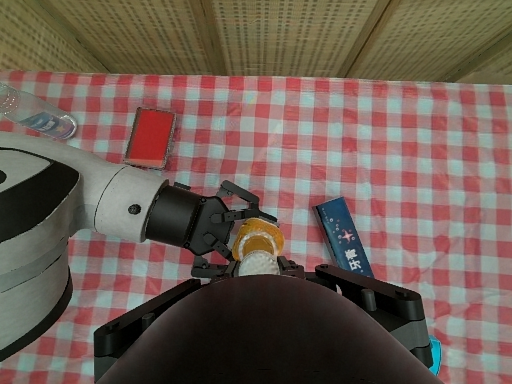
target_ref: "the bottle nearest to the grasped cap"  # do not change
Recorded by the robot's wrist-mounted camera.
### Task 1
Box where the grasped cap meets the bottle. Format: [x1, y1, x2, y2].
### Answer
[210, 210, 310, 310]
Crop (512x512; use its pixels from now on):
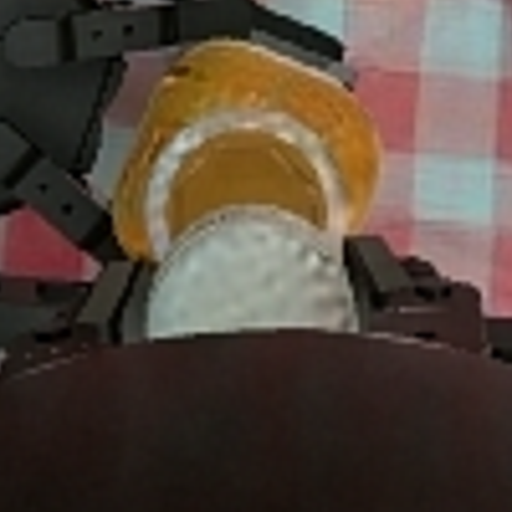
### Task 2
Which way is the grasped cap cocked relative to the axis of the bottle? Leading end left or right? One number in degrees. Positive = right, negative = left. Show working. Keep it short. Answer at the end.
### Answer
Leading end at [250, 304]
10 mm back along its center line: [251, 327]
If it were straight, that would be at [250, 322]
The difference has a component of 1.1 px right
At about 5.99 px/mm, that's 1.1 / 5.99 = 0.2 mm
Its back end leans asin(0.2 / 10) = 1° that way, so its leading end points left
So: -1
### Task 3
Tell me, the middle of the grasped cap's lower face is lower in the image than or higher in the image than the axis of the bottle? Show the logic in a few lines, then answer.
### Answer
Leading end at [250, 304], bottle at [245, 221]
Gap along the axis ≈ 17.2 mm
Pushed straight on, it lands at [250, 279]
Its miss has a component of 58.7 px down in the image
Scale that way ≈ 5.3 px/mm
Offset = 58.7 / 5.3 = 11.1 mm
So: lower
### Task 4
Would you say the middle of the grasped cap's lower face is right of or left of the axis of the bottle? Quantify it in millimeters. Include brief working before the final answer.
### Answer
Leading end at [250, 304], bottle at [245, 221]
Gap along the axis ≈ 17.2 mm
Pushed straight on, it lands at [250, 279]
Its miss has a component of 4.7 px right
Scale that way ≈ 5.12 px/mm
Offset = 4.7 / 5.12 = 0.9 mm
So: right, 0.9 mm
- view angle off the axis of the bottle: 11°
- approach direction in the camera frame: [0.02, 0.12, 0.99]
